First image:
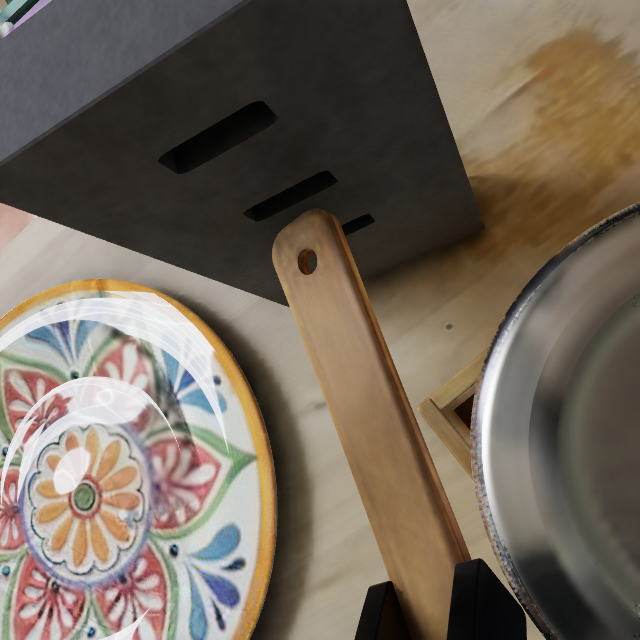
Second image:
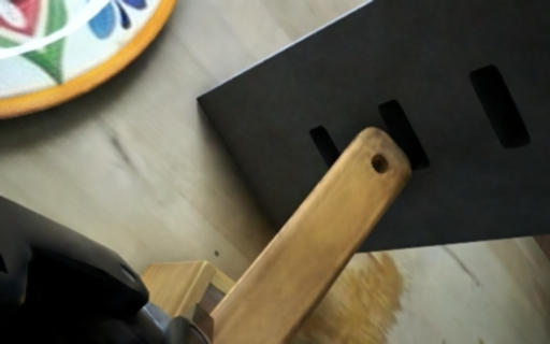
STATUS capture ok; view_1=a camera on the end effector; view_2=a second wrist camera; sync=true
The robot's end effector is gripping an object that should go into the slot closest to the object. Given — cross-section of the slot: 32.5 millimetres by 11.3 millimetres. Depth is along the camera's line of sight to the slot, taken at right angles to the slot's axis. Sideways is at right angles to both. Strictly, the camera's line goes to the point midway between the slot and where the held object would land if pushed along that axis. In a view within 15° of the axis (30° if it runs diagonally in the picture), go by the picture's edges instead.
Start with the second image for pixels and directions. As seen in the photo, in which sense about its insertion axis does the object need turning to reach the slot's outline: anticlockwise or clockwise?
clockwise

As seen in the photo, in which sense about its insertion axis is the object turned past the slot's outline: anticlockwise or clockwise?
anticlockwise

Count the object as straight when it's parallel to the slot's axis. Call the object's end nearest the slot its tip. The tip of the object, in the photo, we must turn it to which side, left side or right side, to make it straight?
right

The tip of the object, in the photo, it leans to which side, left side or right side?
left

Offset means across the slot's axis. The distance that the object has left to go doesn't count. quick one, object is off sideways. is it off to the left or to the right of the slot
to the left

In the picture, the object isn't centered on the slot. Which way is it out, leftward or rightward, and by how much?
Leftward, 0.6 mm
